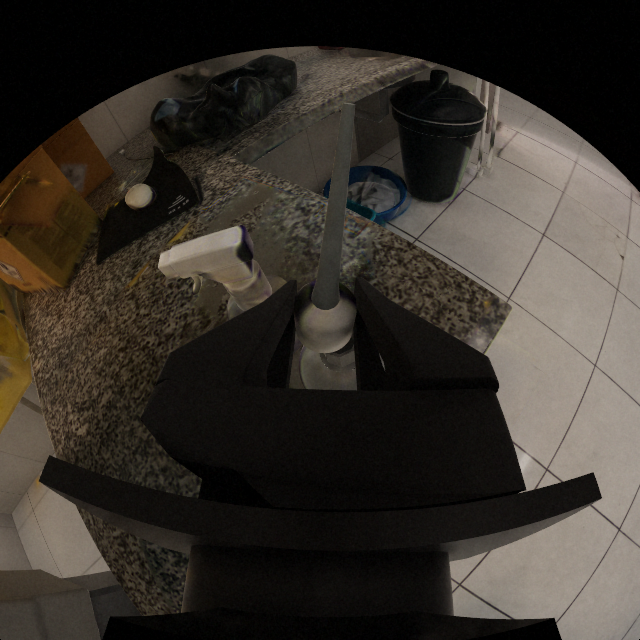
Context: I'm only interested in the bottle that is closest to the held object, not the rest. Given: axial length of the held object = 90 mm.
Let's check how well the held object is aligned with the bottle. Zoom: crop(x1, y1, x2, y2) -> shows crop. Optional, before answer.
crop(180, 240, 400, 460)
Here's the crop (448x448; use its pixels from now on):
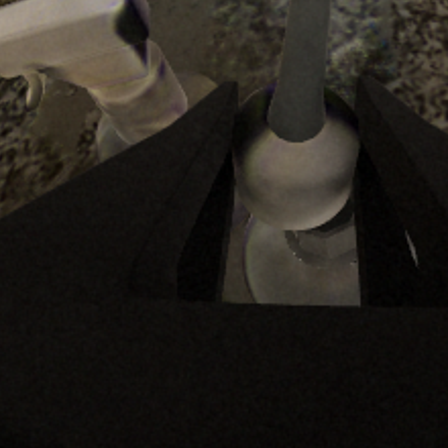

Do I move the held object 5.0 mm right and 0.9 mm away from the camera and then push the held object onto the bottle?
No. Tilt the held object's top 10° left, pivoting on its bottom. Then make that move, and guide it straight on.
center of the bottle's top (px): (323, 199)
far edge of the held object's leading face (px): (279, 129)
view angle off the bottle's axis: 25°
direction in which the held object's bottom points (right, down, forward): [-0.01, 0.49, 0.87]
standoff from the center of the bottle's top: 16.9 mm
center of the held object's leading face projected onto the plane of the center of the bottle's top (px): (304, 208)
